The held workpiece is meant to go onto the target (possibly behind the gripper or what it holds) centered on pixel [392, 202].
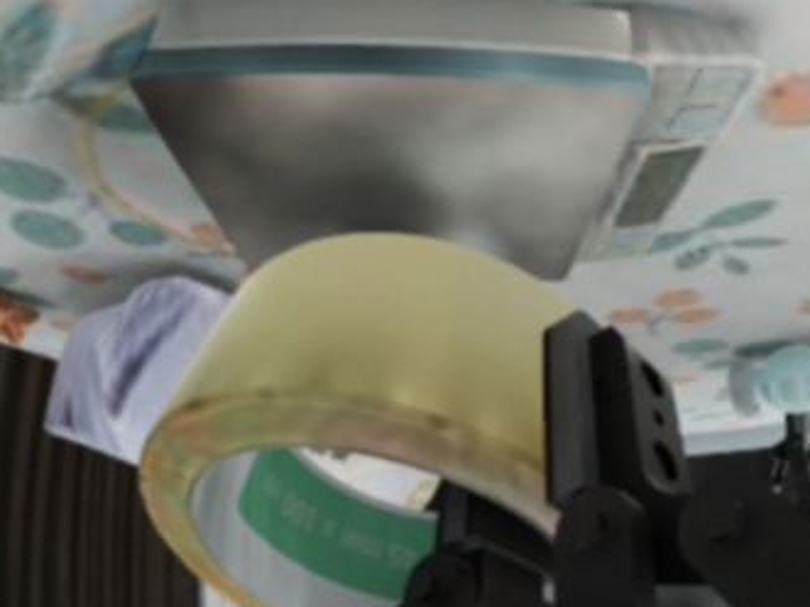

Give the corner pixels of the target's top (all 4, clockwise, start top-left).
(118, 75), (657, 88), (568, 283), (250, 274)

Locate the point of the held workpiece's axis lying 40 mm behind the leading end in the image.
(379, 565)

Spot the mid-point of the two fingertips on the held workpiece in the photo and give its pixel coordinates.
(553, 398)

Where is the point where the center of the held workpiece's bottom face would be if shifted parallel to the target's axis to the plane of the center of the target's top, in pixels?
(425, 232)

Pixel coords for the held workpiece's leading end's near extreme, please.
(464, 243)

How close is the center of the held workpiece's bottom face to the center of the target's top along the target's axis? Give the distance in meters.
0.0467 m

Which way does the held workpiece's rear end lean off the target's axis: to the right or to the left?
left

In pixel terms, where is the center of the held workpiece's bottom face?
(416, 417)

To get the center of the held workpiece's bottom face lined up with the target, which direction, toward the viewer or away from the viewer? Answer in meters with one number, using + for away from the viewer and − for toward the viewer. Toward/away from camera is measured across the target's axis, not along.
-0.0155

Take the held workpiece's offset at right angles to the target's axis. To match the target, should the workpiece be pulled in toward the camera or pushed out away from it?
Pulled in

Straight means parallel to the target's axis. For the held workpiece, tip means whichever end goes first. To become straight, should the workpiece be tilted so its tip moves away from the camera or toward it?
It should be tilted so its tip moves toward the camera.

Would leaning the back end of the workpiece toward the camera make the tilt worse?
Yes

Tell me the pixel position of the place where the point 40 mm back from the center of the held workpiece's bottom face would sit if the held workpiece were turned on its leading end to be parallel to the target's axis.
(418, 590)
